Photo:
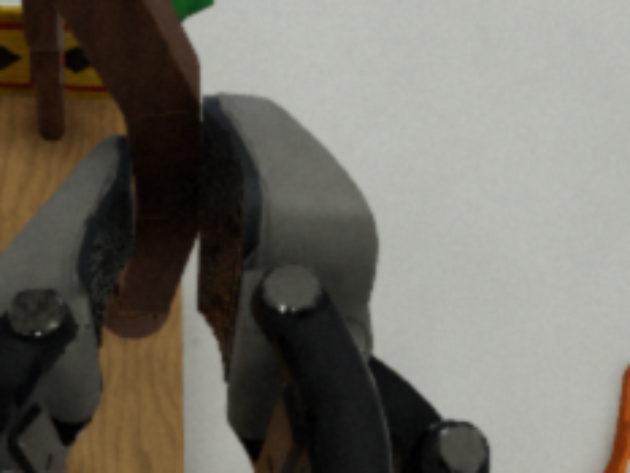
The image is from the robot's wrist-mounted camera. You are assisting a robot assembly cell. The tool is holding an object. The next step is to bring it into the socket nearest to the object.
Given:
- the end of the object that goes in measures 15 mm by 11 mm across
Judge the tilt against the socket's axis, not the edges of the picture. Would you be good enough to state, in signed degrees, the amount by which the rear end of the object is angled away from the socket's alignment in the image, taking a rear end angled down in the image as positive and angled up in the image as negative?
-4.8°
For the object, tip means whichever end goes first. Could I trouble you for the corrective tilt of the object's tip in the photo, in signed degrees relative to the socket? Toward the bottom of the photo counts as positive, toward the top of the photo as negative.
-4.8°
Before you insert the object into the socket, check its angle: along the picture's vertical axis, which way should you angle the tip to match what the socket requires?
Up
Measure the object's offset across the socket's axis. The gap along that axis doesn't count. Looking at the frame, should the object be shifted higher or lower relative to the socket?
Higher
